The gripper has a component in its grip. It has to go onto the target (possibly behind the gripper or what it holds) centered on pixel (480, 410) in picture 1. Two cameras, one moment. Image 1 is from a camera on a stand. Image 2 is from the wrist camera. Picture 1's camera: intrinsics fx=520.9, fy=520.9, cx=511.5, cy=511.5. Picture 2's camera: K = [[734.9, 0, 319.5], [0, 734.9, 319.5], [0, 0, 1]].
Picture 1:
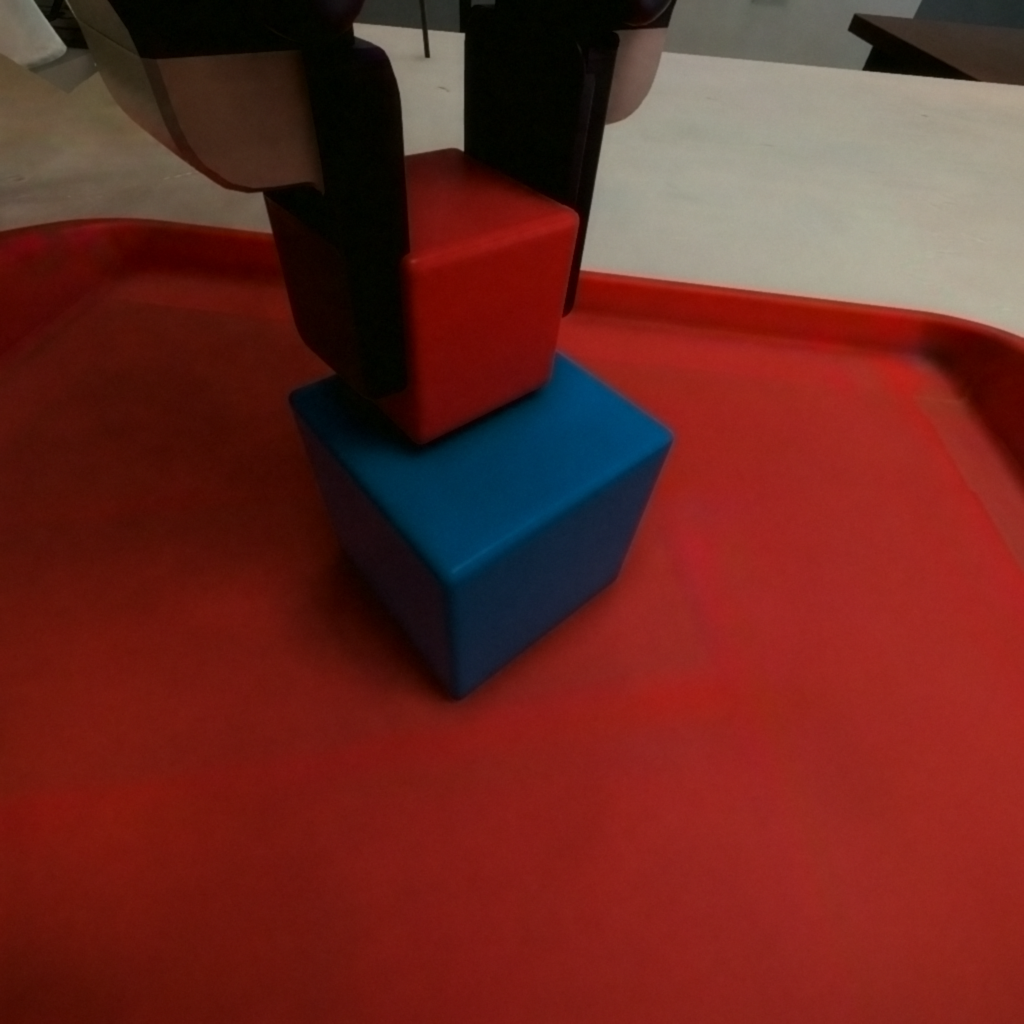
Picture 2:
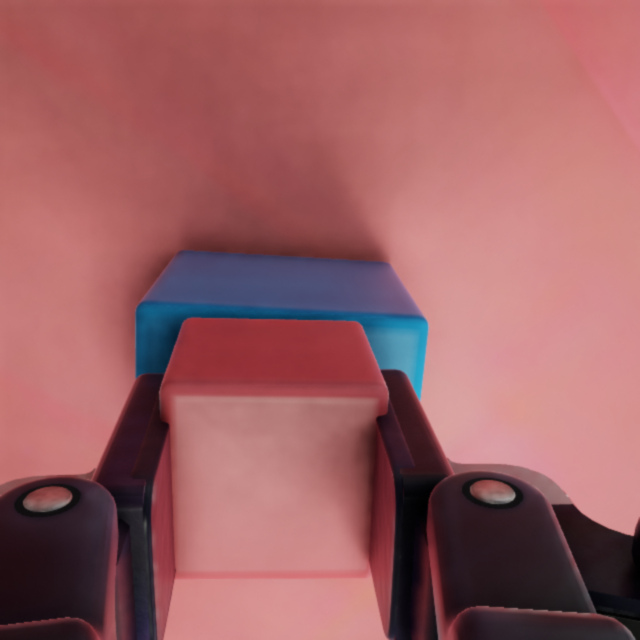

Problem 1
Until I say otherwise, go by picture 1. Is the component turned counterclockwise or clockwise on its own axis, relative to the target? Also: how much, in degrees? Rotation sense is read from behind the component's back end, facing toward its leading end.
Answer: 1° counterclockwise

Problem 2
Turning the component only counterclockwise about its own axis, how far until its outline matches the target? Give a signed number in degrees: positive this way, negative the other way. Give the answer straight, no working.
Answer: -1

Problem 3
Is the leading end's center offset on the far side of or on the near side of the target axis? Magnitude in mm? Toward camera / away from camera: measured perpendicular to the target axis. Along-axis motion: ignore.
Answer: 8 mm to the far side

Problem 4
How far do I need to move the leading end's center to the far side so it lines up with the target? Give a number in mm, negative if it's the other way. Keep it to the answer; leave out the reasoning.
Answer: -8

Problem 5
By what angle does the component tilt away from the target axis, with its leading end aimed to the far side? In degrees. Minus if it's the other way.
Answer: 0

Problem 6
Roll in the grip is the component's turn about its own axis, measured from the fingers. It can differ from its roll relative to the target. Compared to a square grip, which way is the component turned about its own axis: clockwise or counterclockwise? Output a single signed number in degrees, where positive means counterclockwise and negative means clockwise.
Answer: -1

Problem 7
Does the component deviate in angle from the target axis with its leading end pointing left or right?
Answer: left

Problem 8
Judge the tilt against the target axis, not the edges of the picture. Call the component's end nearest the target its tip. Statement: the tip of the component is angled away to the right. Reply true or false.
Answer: false

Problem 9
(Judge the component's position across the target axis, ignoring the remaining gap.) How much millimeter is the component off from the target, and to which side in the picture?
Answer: 7 mm to the left
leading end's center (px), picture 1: x=439, y=371
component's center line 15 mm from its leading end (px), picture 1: x=437, y=291
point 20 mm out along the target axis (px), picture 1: x=481, y=303
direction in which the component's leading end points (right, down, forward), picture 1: [-0.09, 0.63, 0.77]
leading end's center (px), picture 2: x=271, y=399
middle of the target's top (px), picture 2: x=276, y=448
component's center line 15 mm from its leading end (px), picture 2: x=272, y=440
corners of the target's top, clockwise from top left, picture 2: x=133, y=304, x=431, y=320, x=402, y=575, x=134, y=566
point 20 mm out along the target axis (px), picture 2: x=274, y=508
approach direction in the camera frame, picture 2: [-0.04, -0.28, 0.96]
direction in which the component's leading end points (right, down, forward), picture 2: [-0.07, -0.30, 0.95]
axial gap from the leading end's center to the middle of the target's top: 3 mm
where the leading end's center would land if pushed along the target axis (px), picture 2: x=271, y=393
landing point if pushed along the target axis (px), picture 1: x=439, y=383

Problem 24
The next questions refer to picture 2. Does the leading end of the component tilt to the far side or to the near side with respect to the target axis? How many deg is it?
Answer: 1° to the near side
